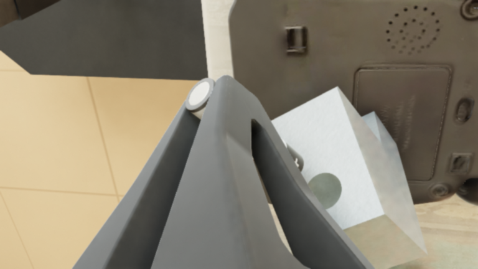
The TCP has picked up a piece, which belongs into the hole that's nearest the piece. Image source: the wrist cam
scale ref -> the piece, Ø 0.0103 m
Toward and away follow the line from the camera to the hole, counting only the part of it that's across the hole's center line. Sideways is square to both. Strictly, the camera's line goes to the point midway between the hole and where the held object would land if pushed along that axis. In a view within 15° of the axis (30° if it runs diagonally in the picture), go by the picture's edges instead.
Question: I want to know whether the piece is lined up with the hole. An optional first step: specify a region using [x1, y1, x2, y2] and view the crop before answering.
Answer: [250, 120, 380, 250]
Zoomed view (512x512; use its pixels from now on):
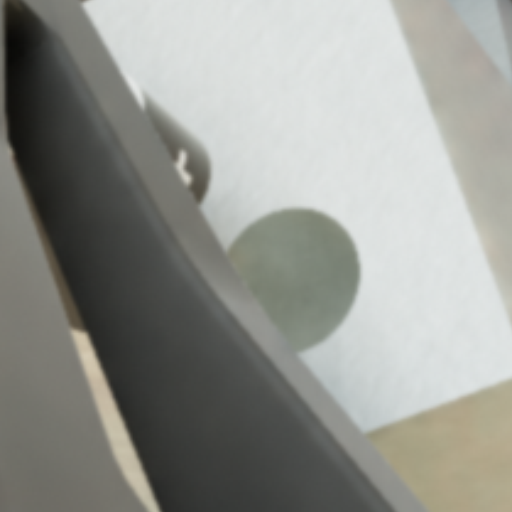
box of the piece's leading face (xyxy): [118, 140, 221, 250]
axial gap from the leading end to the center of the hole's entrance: 7.6 mm
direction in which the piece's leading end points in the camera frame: [0.63, 0.50, 0.60]
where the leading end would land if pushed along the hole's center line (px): [211, 228]
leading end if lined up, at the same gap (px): [245, 246]
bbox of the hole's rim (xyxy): [216, 207, 359, 355]
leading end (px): [168, 194]
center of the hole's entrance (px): [286, 280]
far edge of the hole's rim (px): [235, 238]
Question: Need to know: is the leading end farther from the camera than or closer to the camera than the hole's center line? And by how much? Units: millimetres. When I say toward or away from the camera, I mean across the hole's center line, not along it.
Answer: farther, 8.8 mm
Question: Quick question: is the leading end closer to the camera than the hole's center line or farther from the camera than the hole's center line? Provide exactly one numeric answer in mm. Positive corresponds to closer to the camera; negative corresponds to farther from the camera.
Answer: -8.8
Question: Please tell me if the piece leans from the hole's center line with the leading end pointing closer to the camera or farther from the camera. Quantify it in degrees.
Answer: closer, 8°
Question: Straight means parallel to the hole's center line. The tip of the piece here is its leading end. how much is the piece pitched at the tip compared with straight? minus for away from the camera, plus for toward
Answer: +8°
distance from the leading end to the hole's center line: 8.8 mm
